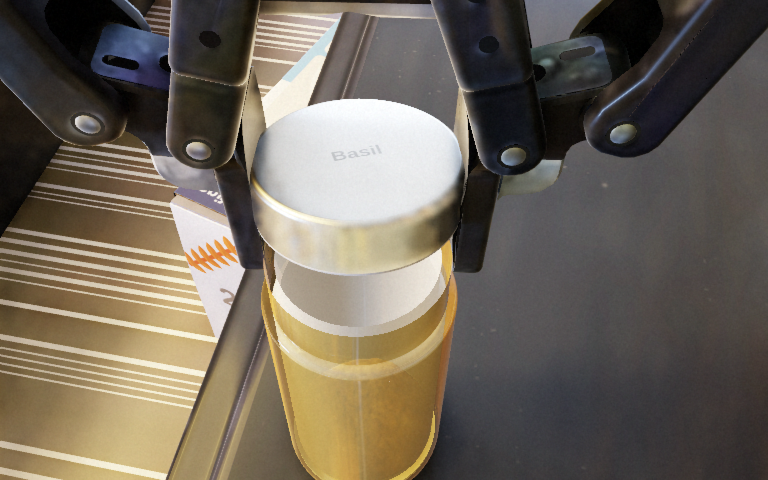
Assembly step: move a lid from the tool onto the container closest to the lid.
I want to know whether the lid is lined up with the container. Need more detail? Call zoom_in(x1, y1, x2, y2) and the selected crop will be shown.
zoom_in(70, 10, 540, 480)
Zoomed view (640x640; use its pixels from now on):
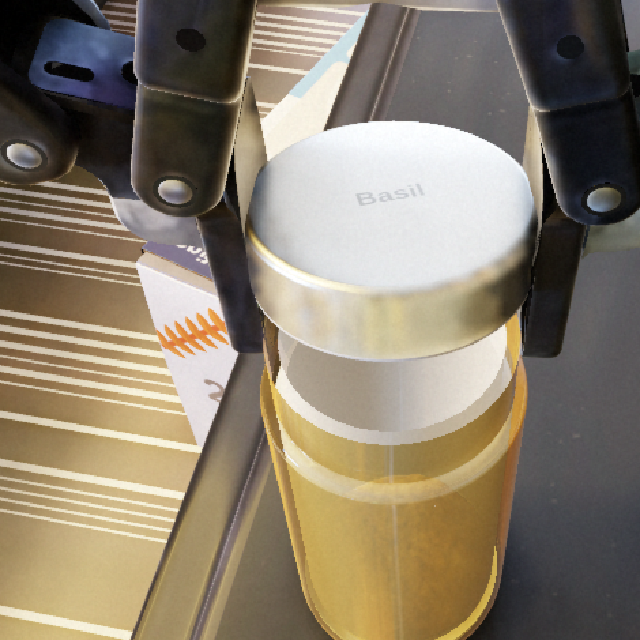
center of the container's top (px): [393, 376]
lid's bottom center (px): [392, 264]
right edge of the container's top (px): [523, 370]
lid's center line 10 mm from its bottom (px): [390, 212]
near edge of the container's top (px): [398, 493]
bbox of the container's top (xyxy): [263, 277, 524, 491]
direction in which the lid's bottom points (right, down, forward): [0.00, 0.75, 0.67]
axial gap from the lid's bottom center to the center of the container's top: 14.1 mm
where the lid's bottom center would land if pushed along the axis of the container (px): [394, 319]
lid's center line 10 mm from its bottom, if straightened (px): [390, 220]
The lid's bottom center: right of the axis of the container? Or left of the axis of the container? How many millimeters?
0.4 mm right
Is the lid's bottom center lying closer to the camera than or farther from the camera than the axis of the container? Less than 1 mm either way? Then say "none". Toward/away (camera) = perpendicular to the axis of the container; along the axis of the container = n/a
farther
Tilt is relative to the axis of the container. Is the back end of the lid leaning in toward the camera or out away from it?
away
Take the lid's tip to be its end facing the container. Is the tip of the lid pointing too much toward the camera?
Yes
